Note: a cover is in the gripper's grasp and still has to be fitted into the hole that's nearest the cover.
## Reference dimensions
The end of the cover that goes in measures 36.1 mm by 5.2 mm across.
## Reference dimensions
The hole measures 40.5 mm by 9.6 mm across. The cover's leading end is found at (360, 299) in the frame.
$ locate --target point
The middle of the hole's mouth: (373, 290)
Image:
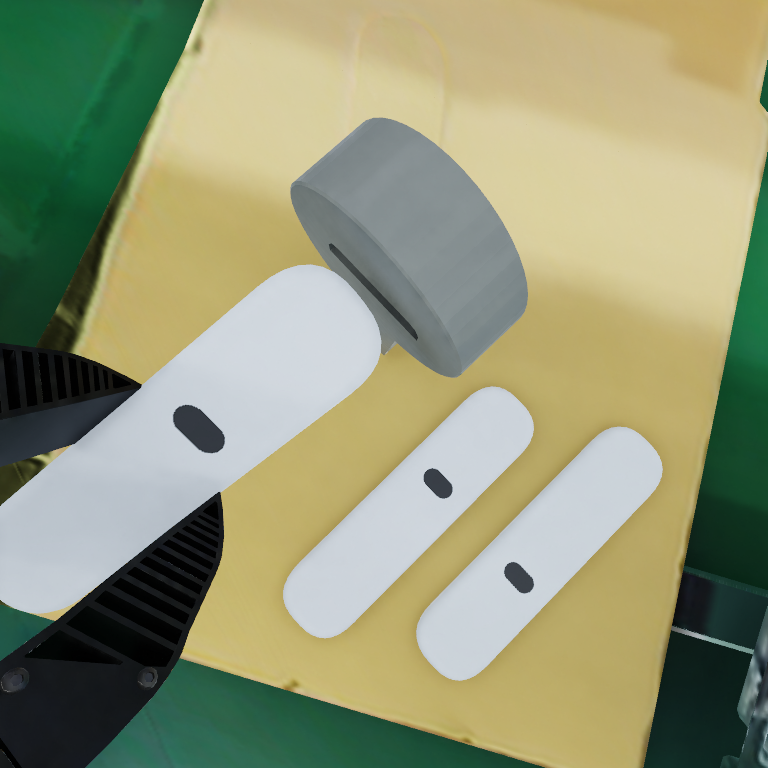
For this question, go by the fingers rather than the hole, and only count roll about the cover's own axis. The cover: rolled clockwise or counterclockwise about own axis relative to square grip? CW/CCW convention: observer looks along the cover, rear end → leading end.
Clockwise

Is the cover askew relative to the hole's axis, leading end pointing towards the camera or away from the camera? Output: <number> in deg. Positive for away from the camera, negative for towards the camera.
-16

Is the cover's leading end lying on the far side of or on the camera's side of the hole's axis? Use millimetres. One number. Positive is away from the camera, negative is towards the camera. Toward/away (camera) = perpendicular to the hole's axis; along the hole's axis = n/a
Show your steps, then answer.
Leading end at (360, 299), hole at (373, 290)
Gap along the axis ≈ 7.8 mm
Pushed straight in, it lands at (381, 279)
Its miss has a component of 13.2 px towards the camera
Scale that way ≈ 0.77 px/mm
Offset = 13.2 / 0.77 = 17.1 mm
Final answer: -17.1

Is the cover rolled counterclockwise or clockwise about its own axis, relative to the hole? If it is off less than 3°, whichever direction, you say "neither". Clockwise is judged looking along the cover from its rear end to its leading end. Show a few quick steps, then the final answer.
Across its leading end, its midline runs from (336, 268) to (383, 328)
Matched to the hole, that would run from (338, 269) to (382, 329)
So it's rolled about 19° clockwise
Final answer: Clockwise

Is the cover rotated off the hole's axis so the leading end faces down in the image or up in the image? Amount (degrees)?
Down, 3°

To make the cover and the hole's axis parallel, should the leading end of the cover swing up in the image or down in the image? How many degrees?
Up, 3°

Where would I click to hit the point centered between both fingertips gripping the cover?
(161, 460)

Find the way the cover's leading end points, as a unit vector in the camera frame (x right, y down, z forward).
[0.79, -0.59, -0.17]
